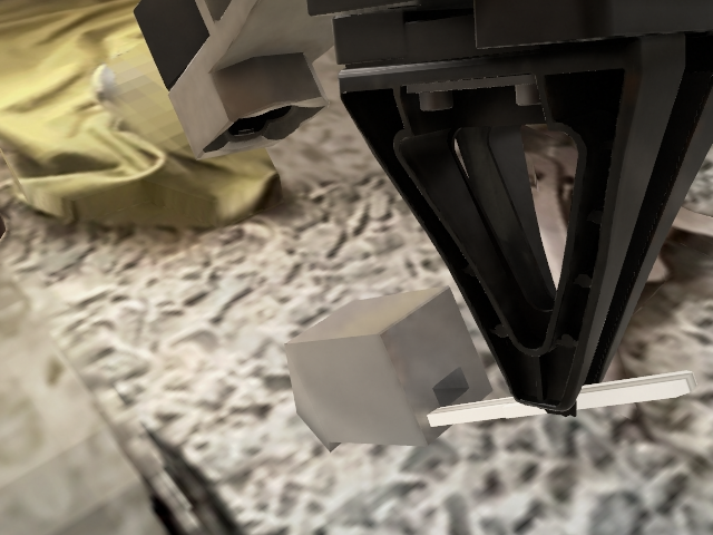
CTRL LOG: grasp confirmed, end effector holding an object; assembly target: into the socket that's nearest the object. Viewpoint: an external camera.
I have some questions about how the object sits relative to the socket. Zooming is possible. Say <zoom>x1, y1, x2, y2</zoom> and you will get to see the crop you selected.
<zoom>340, 290, 560, 510</zoom>
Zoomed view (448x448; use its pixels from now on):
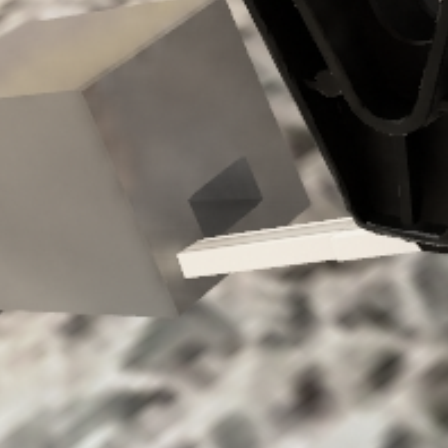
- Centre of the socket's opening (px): (226, 199)
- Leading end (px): (191, 258)
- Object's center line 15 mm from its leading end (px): (288, 245)
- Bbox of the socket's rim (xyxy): [187, 154, 263, 246]
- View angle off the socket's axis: 44°
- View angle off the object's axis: 48°
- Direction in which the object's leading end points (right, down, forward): [-0.67, 0.22, 0.70]
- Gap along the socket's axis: 0.0019 m
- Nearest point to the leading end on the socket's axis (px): (237, 199)
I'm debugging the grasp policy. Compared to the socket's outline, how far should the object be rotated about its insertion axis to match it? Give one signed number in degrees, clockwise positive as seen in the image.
-8°
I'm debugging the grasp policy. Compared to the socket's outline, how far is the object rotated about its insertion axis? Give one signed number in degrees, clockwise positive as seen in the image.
8°
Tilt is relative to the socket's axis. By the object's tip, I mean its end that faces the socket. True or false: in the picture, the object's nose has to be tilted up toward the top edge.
True
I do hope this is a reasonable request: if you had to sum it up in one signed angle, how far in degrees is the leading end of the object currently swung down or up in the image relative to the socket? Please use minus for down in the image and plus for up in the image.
-6°
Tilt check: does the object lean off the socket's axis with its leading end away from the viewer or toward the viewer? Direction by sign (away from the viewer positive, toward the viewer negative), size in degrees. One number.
-5
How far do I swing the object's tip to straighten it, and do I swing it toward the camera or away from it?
5°, away from the camera
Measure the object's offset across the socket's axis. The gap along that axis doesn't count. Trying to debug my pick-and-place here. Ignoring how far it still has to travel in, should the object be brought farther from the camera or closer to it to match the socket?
Farther
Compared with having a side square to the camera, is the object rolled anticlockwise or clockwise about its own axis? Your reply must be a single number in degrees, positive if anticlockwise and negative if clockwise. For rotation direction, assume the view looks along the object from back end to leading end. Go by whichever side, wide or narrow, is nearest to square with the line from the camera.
+17
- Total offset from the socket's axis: 0.0107 m
